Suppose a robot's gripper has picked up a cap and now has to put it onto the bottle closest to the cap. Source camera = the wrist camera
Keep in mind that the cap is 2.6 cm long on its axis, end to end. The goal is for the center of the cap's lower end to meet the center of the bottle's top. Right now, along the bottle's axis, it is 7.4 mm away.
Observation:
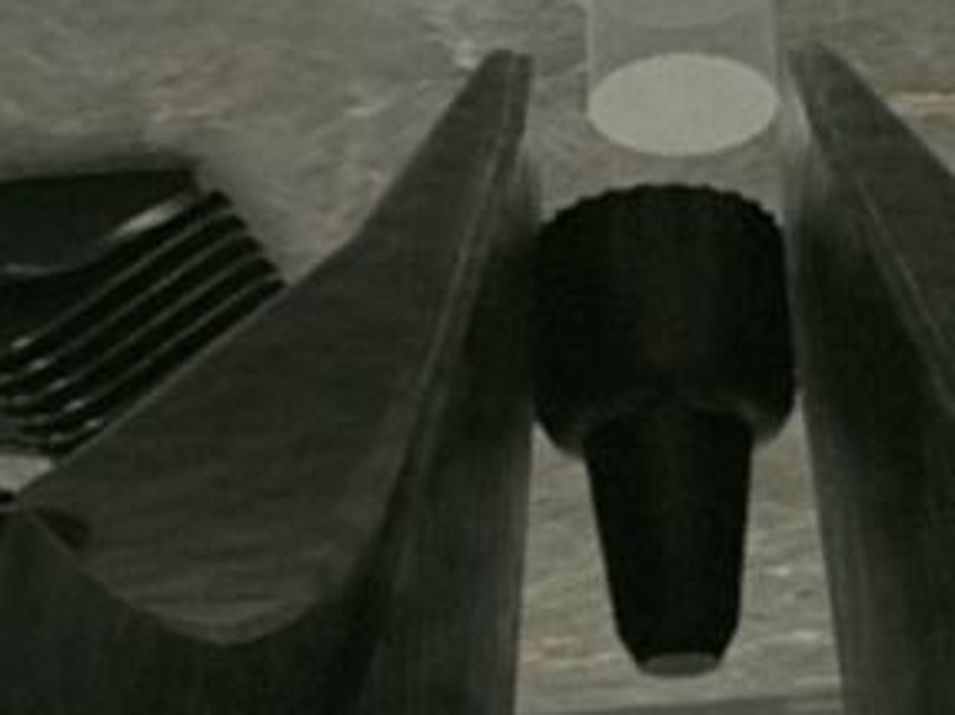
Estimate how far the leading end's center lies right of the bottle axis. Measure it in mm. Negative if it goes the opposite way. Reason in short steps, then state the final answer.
Leading end at [657, 240], bottle at [682, 106]
Gap along the axis ≈ 7.4 mm
Pushed straight on, it lands at [654, 135]
Its miss has a component of 28.6 px left
Scale that way ≈ 16.17 px/mm
Offset = 28.6 / 16.17 = 1.8 mm
=> -1.8

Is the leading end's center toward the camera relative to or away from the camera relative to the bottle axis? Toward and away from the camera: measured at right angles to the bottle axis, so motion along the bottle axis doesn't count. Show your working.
Leading end at [657, 240], bottle at [682, 106]
Gap along the axis ≈ 7.4 mm
Pushed straight on, it lands at [654, 135]
Its miss has a component of 28.7 px away from the camera
Scale that way ≈ 8.48 px/mm
Offset = 28.7 / 8.48 = 3.4 mm
=> away
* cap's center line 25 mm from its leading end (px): [679, 657]
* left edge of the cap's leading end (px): [531, 247]
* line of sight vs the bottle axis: 58°
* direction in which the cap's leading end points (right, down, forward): [-0.07, -0.81, 0.59]
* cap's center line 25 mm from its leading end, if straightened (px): [668, 652]
